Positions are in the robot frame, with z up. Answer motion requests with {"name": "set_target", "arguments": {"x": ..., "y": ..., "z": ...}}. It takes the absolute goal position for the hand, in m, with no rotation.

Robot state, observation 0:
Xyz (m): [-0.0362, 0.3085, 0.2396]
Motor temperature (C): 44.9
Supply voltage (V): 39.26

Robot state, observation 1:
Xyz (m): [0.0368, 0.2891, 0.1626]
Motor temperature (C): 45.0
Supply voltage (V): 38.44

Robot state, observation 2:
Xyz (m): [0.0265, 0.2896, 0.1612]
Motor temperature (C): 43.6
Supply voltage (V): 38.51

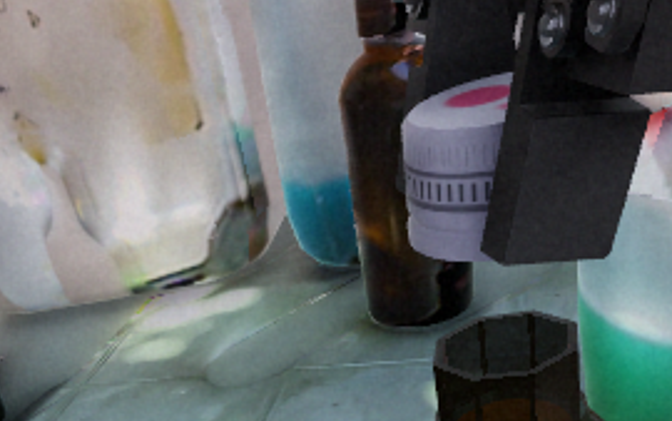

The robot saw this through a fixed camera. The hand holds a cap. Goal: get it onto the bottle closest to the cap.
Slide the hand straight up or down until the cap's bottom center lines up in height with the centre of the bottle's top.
{"name": "set_target", "arguments": {"x": 0.0265, "y": 0.2896, "z": 0.1407}}

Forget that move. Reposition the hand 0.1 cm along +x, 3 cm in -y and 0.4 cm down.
{"name": "set_target", "arguments": {"x": 0.0275, "y": 0.2596, "z": 0.1572}}
